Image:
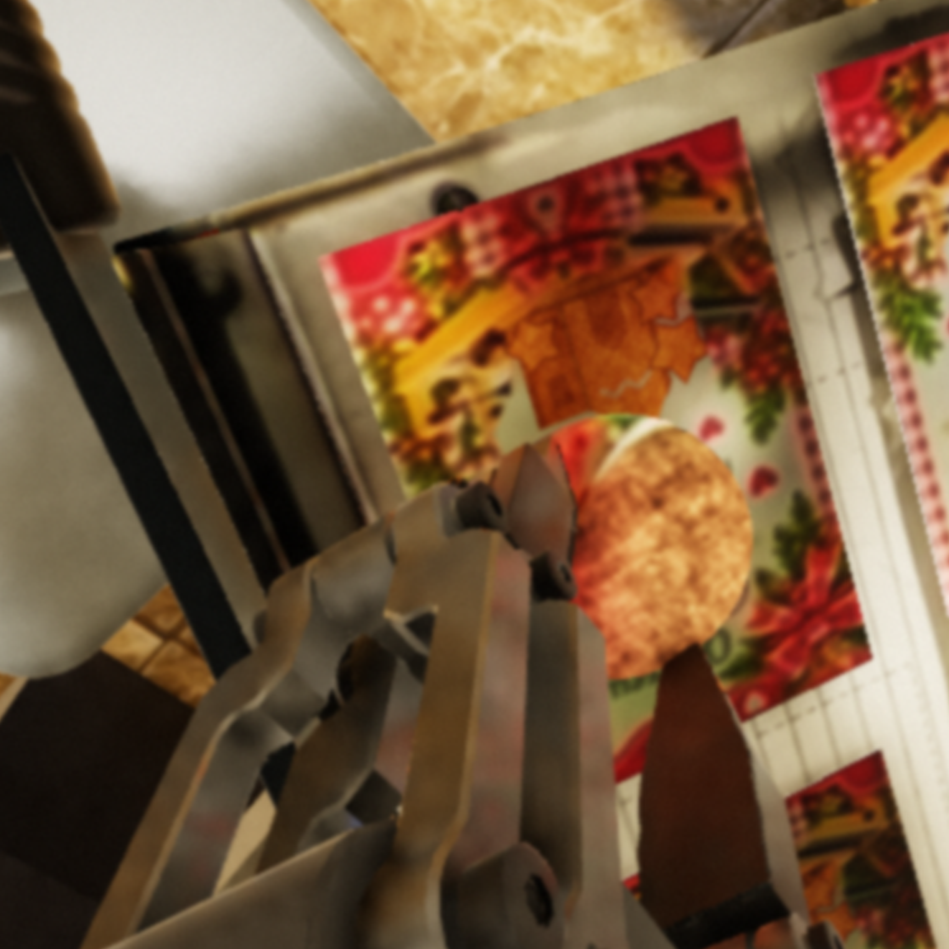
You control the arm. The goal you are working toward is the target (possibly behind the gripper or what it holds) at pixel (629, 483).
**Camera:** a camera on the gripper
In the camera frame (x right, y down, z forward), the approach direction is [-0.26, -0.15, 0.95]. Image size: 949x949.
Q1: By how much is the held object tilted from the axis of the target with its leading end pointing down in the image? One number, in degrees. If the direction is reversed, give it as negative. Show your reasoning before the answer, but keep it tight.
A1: Leading end at [614, 545]
10 mm back along its center line: [624, 566]
If it were straight, that would be at [631, 563]
The difference has a component of 2.3 px down in the image
At about 5.18 px/mm, that's 2.3 / 5.18 = 0.4 mm
Its rear end leans asin(0.4 / 10) = 2° that way, so its leading end points up in the image
Answer: -2
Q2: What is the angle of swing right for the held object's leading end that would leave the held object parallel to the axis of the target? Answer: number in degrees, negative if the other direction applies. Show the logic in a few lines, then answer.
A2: Leading end at [614, 545]
10 mm back along its center line: [624, 566]
If it were straight, that would be at [631, 563]
The difference has a component of 6.7 px left
At about 5.21 px/mm, that's 6.7 / 5.21 = 1.3 mm
Its rear end leans asin(1.3 / 10) = 7° that way, so its leading end points right
Answer: -7
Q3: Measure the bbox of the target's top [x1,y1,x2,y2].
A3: [312, 115, 875, 829]
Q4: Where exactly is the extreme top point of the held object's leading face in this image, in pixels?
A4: [616, 413]
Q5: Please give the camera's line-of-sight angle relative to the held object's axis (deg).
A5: 25
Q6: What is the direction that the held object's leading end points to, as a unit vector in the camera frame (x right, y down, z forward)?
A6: [-0.13, -0.20, 0.97]
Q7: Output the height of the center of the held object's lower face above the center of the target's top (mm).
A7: 38.1
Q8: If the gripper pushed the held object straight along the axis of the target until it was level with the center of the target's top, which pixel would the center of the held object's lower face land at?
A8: [566, 489]
